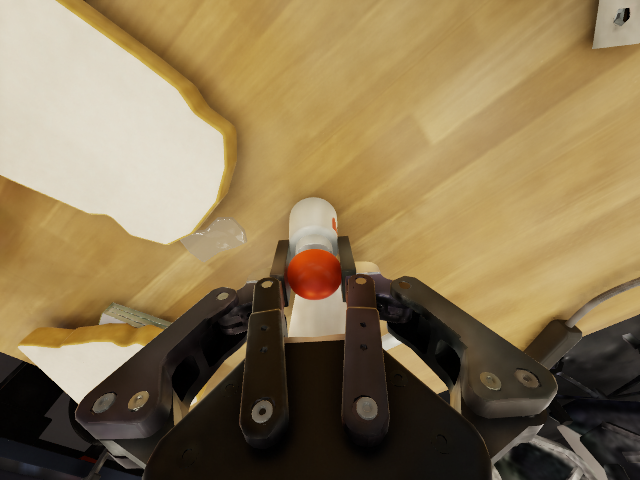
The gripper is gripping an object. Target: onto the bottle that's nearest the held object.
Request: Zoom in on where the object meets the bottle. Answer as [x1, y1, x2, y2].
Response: [260, 220, 360, 320]
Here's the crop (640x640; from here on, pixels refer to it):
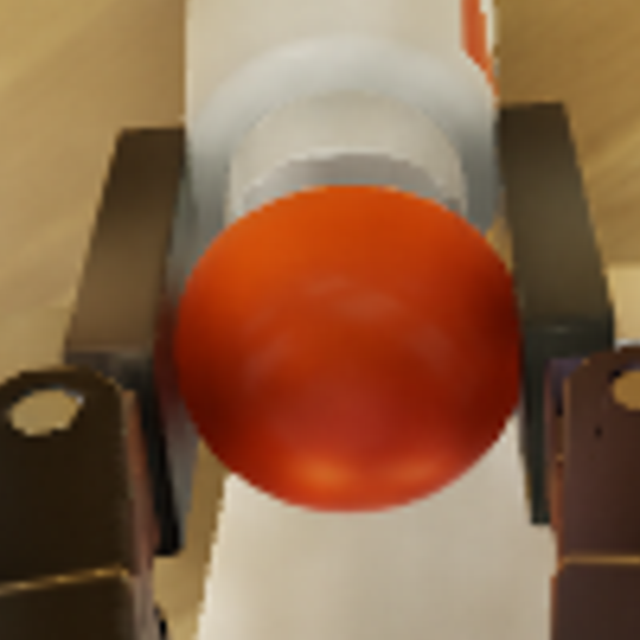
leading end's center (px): [350, 330]
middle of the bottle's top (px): [347, 253]
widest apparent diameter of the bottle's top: 249 px
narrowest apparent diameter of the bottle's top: 198 px
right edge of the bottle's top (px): [473, 250]
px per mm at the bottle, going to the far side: 9.1
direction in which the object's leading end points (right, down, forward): [-0.02, -0.46, 0.89]
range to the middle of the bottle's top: 14.5 cm
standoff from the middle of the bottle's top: 0.0067 m
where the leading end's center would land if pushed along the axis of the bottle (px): [349, 283]
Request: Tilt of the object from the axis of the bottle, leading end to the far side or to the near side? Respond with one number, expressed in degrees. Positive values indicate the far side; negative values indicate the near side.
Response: 4
